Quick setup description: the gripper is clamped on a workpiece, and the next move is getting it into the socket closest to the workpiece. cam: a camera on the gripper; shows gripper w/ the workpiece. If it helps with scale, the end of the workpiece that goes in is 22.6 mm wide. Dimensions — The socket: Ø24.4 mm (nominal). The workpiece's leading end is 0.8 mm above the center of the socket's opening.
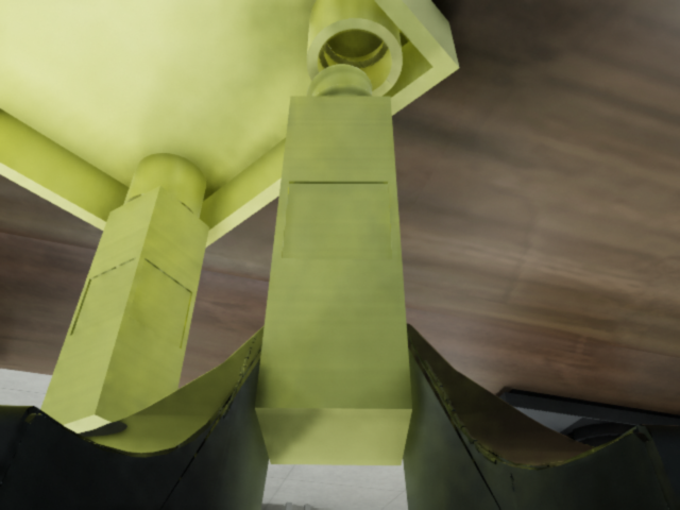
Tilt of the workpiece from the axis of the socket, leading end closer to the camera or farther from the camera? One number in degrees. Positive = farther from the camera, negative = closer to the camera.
0
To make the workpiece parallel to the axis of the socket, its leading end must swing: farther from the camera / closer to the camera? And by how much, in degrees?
0°
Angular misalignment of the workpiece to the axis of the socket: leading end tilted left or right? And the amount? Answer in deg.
Right, 1°
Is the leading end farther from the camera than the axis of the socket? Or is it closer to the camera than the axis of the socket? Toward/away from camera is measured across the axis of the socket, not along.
Farther
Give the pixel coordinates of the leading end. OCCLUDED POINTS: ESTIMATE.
(342, 88)
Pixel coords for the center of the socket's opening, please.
(354, 63)
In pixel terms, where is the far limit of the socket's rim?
(354, 95)
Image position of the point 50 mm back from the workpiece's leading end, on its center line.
(340, 190)
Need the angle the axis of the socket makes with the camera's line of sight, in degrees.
32°
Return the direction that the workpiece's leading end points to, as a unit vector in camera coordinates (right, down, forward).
[0.01, -0.77, 0.64]
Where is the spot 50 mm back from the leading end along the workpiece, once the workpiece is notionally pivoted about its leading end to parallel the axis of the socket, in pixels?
(342, 189)
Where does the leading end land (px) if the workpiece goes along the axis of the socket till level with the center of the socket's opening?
(342, 87)
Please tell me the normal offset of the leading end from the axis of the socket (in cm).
1.00 cm
